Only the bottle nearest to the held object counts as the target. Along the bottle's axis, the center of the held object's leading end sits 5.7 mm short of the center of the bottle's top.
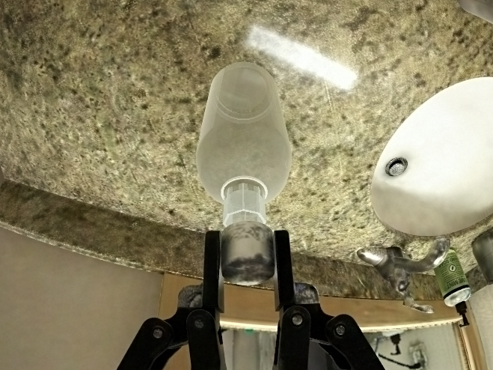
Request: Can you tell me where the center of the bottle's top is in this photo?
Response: (244, 223)
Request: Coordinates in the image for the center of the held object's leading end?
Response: (247, 238)
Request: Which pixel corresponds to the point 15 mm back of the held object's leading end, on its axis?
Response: (247, 261)
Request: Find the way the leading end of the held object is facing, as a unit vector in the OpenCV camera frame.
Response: [-0.02, -0.70, 0.72]
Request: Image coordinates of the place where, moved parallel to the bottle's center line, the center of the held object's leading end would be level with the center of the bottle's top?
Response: (247, 229)
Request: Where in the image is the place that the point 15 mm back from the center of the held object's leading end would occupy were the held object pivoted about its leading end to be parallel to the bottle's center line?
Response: (247, 262)
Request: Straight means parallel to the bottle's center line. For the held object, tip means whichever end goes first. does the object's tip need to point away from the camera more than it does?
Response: no
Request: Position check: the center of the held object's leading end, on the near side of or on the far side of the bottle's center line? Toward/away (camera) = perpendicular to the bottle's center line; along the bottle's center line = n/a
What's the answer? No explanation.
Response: Far side
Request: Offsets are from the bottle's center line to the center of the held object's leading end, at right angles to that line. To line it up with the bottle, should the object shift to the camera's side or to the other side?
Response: the camera's side
